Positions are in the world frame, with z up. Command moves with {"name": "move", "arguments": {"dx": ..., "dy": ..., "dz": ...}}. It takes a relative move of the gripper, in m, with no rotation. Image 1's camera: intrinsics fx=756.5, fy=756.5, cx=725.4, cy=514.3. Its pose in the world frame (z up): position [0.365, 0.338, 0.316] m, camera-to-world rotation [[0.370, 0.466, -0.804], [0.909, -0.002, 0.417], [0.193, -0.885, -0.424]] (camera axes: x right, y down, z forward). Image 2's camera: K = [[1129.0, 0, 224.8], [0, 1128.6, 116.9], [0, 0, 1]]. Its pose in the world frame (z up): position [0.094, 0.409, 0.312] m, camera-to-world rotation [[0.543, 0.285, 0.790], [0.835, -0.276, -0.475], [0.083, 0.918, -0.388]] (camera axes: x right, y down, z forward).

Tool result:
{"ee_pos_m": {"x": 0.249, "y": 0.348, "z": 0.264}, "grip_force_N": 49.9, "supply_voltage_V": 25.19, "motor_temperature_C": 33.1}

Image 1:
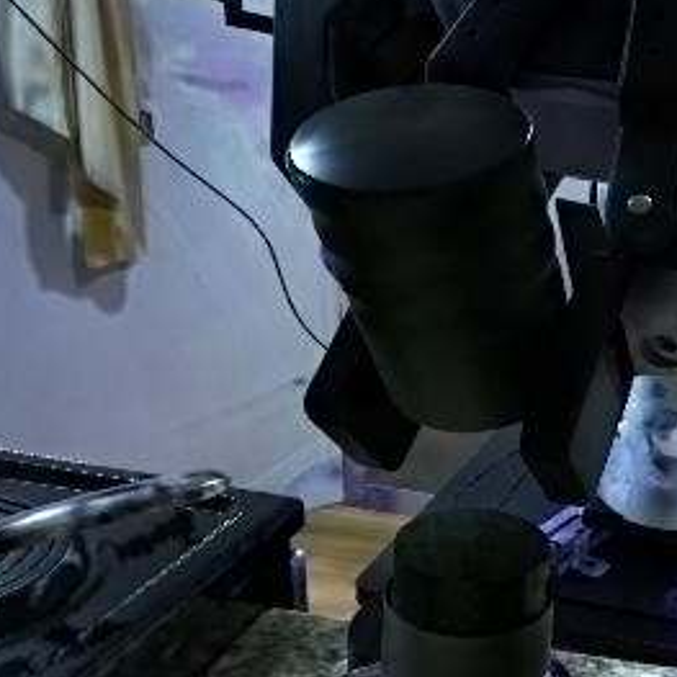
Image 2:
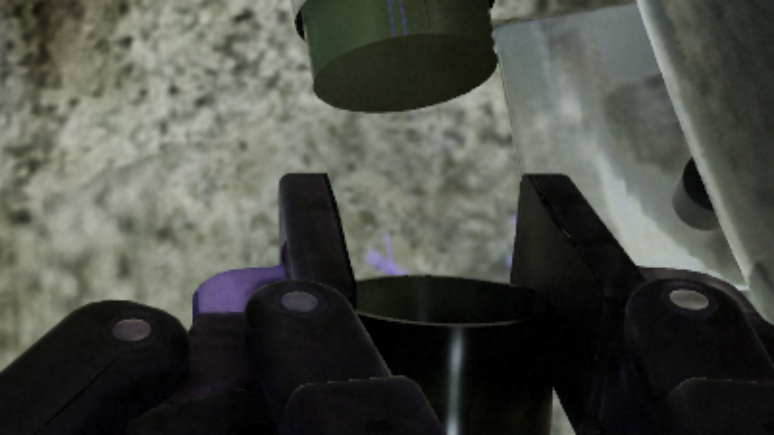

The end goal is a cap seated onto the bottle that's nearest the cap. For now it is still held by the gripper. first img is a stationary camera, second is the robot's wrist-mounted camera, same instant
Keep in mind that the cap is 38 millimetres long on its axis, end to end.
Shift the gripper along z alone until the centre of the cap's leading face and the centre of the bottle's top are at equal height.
{"name": "move", "arguments": {"dx": 0.000, "dy": 0.000, "dz": -0.033}}

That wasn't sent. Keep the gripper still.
{"name": "move", "arguments": {"dx": 0.000, "dy": 0.000, "dz": 0.000}}
